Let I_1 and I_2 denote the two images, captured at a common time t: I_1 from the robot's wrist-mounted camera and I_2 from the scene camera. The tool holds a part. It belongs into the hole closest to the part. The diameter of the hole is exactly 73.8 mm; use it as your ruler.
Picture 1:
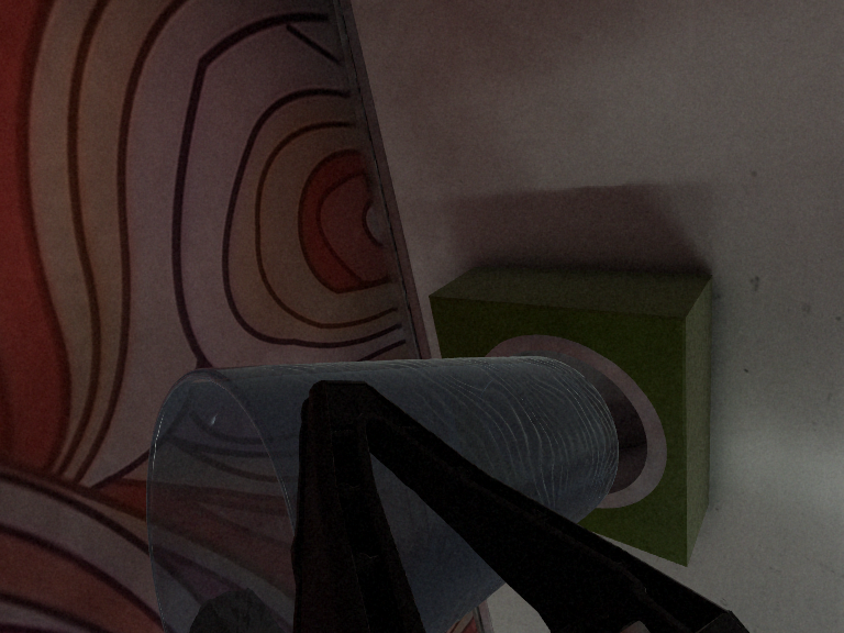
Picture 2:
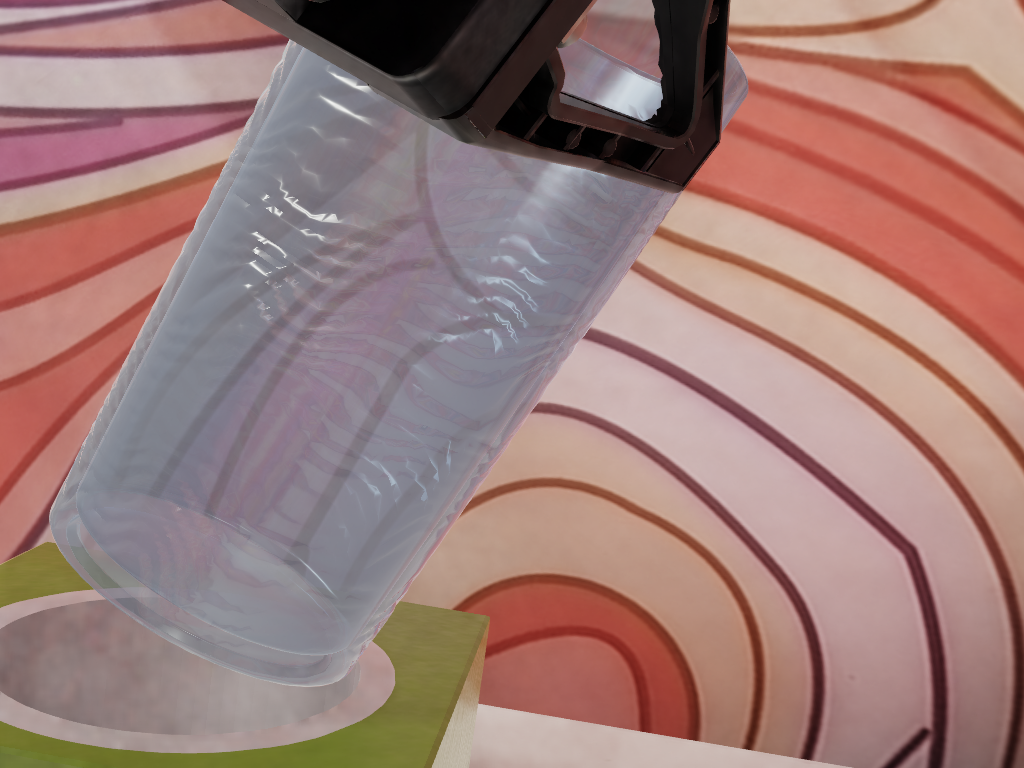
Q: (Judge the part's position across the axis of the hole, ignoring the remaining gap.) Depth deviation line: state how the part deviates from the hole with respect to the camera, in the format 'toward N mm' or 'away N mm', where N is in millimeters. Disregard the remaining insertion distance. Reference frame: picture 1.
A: toward 2 mm

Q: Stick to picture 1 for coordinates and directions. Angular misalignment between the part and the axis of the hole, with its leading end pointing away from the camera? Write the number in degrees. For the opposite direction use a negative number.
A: 17

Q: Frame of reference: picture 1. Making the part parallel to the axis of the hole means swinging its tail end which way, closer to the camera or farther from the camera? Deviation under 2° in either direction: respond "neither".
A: farther

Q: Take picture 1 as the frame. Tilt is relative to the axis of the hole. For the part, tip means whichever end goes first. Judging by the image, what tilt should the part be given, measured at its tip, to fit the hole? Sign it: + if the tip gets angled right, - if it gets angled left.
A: -16°

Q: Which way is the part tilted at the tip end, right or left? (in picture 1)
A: Right
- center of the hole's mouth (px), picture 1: (559,424)
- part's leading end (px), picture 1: (540,435)
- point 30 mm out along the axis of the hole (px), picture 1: (527,466)
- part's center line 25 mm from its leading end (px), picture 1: (506,448)
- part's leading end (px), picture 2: (204,590)
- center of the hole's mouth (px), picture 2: (178,656)
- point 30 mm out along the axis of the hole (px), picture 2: (194,512)
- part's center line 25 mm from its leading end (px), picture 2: (266,485)
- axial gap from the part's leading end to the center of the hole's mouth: 14 mm
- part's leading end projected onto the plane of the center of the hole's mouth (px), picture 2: (196,656)
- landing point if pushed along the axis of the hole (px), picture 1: (555,417)

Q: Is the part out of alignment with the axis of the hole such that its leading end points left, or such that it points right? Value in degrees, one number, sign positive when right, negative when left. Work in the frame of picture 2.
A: -23

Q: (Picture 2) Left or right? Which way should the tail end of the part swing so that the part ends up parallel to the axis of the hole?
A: left
